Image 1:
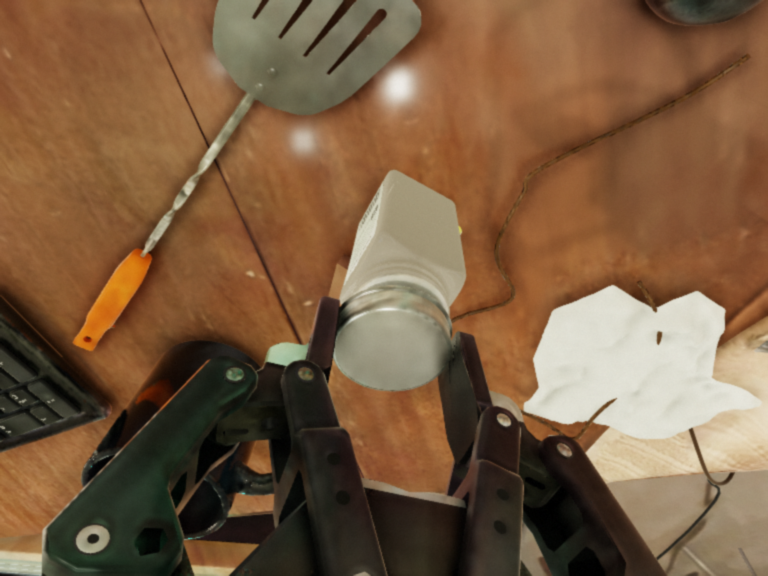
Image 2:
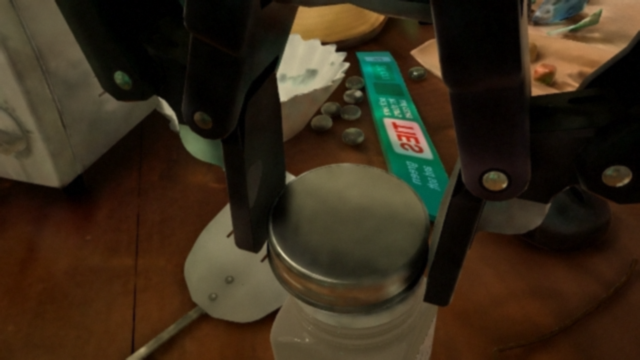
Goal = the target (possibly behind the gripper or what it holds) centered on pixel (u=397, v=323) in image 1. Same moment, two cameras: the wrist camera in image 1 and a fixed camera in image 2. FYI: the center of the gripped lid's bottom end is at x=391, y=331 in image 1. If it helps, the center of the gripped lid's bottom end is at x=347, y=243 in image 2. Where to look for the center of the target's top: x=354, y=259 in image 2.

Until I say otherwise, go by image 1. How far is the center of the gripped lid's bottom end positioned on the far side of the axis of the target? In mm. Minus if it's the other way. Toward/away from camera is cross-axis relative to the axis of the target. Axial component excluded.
-0.4
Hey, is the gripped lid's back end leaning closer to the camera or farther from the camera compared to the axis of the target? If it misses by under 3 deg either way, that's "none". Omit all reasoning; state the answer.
farther
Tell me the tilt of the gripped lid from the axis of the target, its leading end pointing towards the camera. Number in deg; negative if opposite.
6
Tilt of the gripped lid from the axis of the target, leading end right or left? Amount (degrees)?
left, 3 deg
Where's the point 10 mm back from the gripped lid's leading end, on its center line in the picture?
x=391, y=350
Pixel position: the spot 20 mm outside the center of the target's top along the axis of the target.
x=394, y=357
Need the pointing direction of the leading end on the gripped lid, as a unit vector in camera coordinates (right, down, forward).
[0.03, -0.62, 0.79]
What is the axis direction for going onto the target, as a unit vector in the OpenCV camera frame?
[0.08, -0.53, 0.85]
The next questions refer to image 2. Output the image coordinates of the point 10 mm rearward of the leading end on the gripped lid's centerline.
x=347, y=219
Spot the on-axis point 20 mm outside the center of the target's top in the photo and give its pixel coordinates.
x=352, y=205
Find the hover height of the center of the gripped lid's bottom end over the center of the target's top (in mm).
5.9 mm
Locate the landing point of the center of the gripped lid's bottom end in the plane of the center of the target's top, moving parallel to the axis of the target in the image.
x=347, y=257
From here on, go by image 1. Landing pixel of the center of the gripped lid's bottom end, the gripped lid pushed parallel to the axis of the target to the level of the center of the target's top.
x=392, y=322
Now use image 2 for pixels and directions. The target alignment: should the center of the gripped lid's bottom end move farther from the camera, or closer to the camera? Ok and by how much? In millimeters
closer, 0.5 mm
